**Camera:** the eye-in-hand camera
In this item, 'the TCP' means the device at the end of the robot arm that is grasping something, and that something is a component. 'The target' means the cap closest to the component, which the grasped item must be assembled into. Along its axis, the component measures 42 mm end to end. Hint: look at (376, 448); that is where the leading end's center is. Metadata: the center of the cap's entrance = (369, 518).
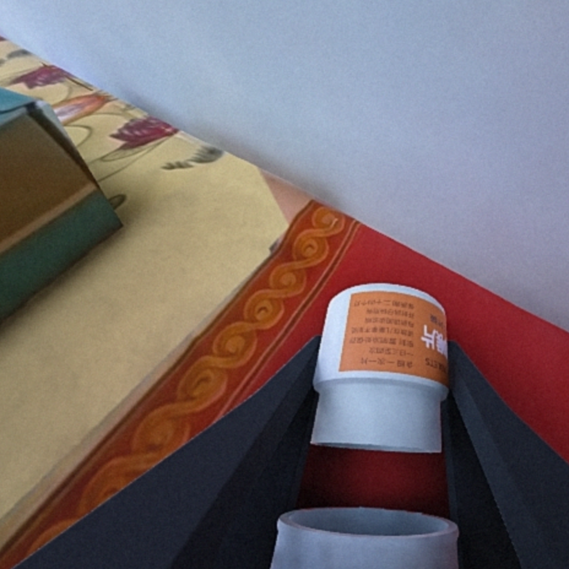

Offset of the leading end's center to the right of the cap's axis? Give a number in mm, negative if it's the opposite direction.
0
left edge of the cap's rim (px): (290, 514)
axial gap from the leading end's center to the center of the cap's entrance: 15 mm
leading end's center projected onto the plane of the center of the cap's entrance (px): (371, 517)
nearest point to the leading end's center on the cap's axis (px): (375, 447)
